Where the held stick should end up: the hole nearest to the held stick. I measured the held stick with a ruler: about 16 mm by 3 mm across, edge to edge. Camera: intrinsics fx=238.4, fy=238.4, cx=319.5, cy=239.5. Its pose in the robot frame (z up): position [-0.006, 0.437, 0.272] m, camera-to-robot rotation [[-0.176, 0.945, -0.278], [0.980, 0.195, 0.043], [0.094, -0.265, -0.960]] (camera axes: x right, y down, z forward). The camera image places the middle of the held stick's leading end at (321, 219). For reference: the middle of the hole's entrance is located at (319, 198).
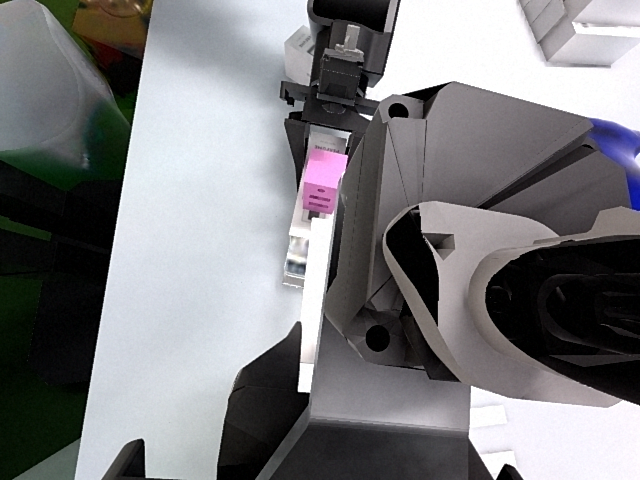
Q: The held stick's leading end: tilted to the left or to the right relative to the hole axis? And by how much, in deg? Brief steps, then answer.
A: Leading end at (321, 219)
50 mm back along its center line: (316, 271)
If it were straight, that would be at (309, 276)
The difference has a component of 5.1 px to the right
At about 1.28 px/mm, that's 5.1 / 1.28 = 4.0 mm
Its rear end leans asin(4.0 / 50) = 5° that way, so its leading end points to the left
Final answer: left, 5 deg
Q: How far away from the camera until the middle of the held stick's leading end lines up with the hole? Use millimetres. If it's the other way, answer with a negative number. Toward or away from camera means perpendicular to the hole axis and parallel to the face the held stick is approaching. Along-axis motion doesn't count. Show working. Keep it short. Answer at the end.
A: Leading end at (321, 219), hole at (319, 198)
Gap along the axis ≈ 19.9 mm
Pushed straight in, it lands at (325, 199)
Its miss has a component of 0.3 px nearer to the camera
Scale that way ≈ 0.5 px/mm
Offset = 0.3 / 0.5 = 0.6 mm
Final answer: 0.6
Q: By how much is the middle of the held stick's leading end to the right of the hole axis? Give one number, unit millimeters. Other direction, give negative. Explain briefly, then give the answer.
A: Leading end at (321, 219), hole at (319, 198)
Gap along the axis ≈ 19.9 mm
Pushed straight in, it lands at (325, 199)
Its miss has a component of 5.7 px to the right
Scale that way ≈ 1.12 px/mm
Offset = 5.7 / 1.12 = 5.1 mm
Final answer: 5.1
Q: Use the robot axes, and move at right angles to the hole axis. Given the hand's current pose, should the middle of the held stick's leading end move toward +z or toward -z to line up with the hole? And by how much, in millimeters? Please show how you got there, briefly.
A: Move to the right ≈ -5.1 mm, along [0.01, 1.00, 0.02]
Move further from the camera ≈ 0.7 mm, along [0.00, 0.02, -1.00]
z: -5.1 × 0.02 + 0.7 × -1.0 = -0.8 mm
Final answer: -z, 0.8 mm
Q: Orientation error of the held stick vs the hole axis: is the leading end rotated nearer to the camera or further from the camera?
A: further
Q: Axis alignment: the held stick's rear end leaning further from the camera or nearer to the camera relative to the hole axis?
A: nearer
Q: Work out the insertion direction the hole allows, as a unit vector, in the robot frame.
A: [-1.00, 0.01, 0.00]
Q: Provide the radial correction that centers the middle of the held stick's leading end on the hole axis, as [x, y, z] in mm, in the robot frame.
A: [-0.1, -5.1, -0.7]
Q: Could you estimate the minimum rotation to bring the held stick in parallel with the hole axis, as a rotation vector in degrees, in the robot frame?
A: [0, 18, -4]
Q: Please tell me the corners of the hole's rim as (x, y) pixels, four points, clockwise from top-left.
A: (309, 194), (330, 199), (329, 202), (308, 197)
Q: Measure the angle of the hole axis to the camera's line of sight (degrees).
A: 64 deg
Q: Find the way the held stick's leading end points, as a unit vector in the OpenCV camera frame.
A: [0.07, -0.83, 0.56]
